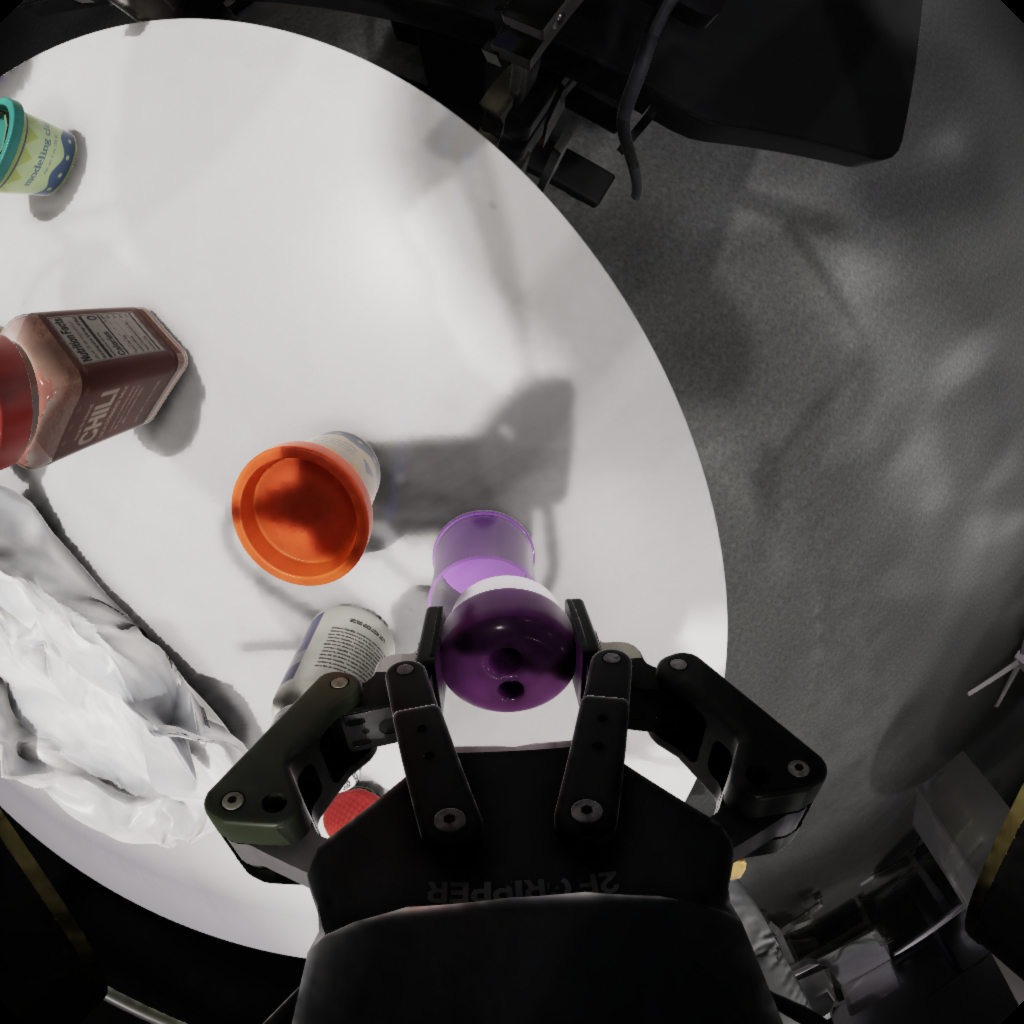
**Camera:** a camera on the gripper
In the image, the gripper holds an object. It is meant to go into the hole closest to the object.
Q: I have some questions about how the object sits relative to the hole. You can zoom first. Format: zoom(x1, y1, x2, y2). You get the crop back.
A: zoom(380, 510, 610, 740)
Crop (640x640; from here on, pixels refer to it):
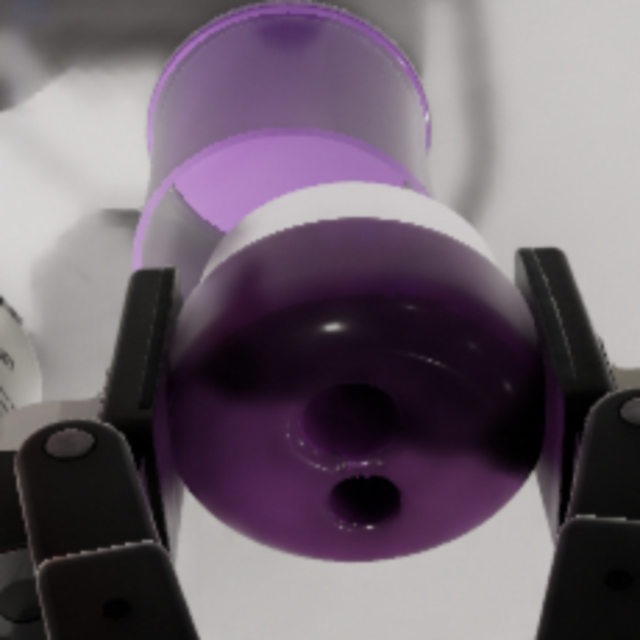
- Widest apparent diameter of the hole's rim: 300 px
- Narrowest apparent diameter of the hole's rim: 250 px
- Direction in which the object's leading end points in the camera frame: [-0.04, -0.43, 0.90]
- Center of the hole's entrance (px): (291, 268)
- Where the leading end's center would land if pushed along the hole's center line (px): (347, 268)
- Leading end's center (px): (351, 309)

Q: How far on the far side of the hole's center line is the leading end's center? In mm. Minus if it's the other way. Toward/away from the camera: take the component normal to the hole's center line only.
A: 0
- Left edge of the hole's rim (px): (141, 275)
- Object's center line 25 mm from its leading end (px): (358, 441)

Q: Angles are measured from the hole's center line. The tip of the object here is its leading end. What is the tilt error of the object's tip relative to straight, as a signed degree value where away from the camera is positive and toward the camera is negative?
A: -4.1°

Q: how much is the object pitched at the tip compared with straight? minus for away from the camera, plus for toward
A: +4.1°
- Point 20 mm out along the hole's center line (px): (293, 354)
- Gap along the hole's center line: 10 mm
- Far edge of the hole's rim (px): (299, 388)
